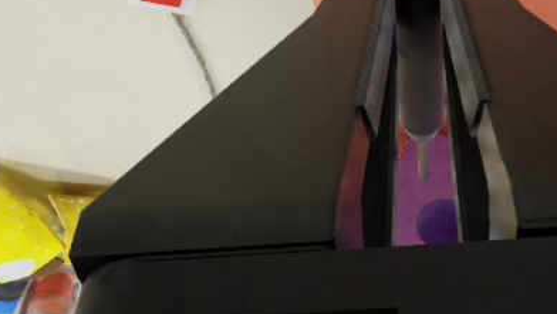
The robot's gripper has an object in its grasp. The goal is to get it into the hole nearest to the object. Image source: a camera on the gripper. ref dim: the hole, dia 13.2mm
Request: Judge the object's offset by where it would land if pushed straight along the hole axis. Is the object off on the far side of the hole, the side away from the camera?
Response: Yes
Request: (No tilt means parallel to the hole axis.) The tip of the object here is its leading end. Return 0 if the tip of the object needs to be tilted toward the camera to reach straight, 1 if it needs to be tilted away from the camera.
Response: 0
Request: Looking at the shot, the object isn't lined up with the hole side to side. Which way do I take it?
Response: Right
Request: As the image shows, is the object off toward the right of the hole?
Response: No
